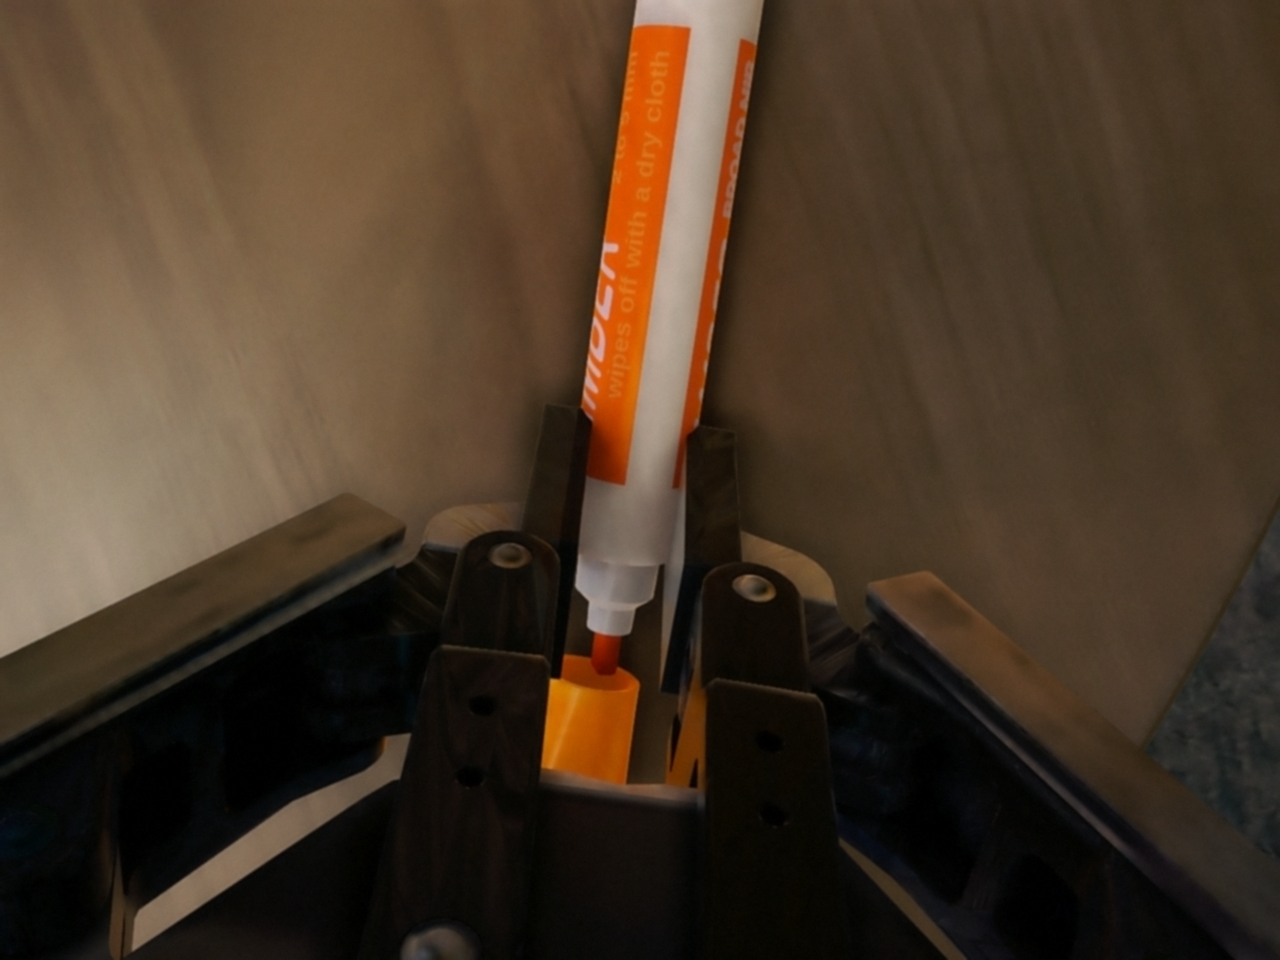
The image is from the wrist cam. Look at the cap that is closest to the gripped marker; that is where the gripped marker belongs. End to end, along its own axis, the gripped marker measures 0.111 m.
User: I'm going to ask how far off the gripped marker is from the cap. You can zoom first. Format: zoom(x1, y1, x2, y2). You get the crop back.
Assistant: zoom(490, 490, 750, 750)
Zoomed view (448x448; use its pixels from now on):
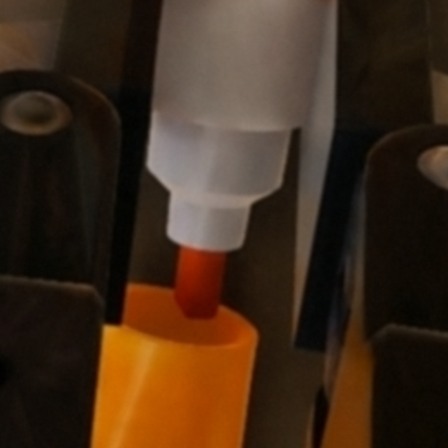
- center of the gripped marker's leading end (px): (194, 312)
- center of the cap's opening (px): (172, 315)
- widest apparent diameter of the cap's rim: 143 px
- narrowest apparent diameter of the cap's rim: 44 px
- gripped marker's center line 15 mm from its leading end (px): (217, 152)
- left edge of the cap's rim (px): (102, 298)
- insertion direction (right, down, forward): [-0.23, 0.96, 0.15]
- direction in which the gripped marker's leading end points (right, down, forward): [-0.14, 0.97, 0.19]
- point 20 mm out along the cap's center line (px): (224, 101)
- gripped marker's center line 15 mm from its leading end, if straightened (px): (233, 152)
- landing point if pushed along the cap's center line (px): (192, 318)

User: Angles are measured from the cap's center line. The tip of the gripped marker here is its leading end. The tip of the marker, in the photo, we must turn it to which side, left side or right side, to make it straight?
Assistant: left

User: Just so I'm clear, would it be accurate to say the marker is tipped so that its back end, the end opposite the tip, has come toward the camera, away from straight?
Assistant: Yes

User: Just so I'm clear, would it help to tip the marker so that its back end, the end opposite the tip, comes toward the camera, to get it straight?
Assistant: No

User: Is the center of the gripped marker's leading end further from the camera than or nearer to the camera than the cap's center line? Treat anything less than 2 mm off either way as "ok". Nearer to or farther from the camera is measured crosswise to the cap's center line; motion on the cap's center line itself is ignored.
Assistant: ok
